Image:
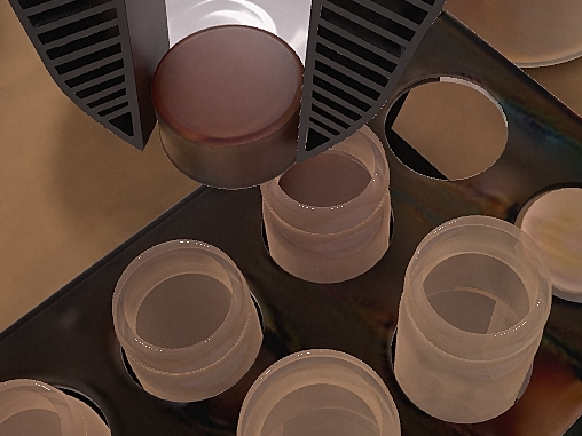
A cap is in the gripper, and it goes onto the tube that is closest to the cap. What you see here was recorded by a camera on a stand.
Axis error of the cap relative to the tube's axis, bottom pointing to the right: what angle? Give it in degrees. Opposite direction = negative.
-1

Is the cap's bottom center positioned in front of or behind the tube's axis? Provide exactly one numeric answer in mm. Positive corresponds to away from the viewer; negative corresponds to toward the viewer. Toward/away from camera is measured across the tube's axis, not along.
7.4

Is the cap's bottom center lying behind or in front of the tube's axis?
behind

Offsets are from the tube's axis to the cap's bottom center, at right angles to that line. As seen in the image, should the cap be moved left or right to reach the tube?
Right

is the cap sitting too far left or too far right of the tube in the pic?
too far left

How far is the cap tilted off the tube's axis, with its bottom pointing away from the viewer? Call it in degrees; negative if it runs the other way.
0

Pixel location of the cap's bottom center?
(236, 125)

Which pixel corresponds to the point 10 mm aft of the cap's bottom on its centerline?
(231, 96)

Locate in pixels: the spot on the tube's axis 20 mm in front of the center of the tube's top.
(320, 105)

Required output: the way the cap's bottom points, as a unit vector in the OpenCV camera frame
[-0.05, 0.54, 0.84]

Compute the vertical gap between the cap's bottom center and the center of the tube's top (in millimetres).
6.0

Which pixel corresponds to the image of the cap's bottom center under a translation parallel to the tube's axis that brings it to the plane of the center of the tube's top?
(239, 141)

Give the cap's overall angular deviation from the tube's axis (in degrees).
1
